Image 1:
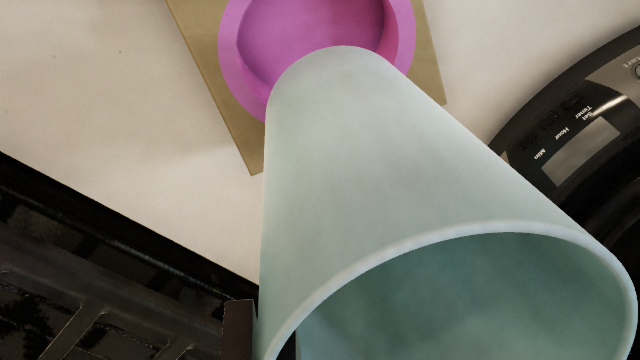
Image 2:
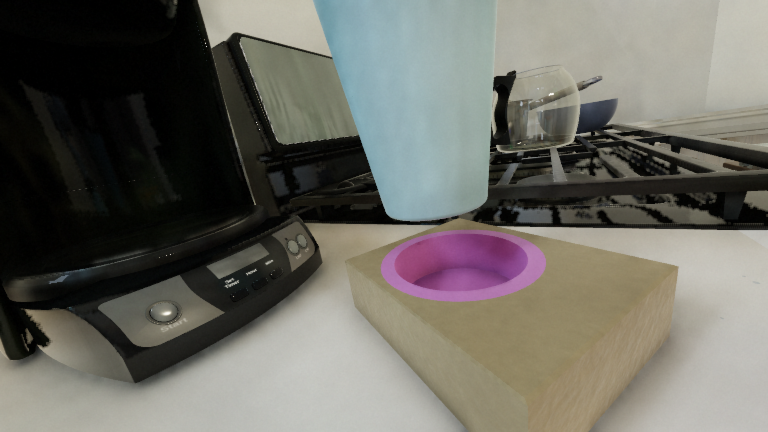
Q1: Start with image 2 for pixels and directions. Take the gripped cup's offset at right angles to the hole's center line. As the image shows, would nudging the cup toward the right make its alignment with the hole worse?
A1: No

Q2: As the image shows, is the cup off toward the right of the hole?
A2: No

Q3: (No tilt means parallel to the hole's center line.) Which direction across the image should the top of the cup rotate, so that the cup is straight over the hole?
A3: Right

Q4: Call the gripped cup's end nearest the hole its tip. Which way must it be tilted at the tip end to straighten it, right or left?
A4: left

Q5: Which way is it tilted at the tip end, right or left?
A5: right

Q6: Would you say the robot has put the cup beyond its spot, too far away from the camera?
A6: Yes
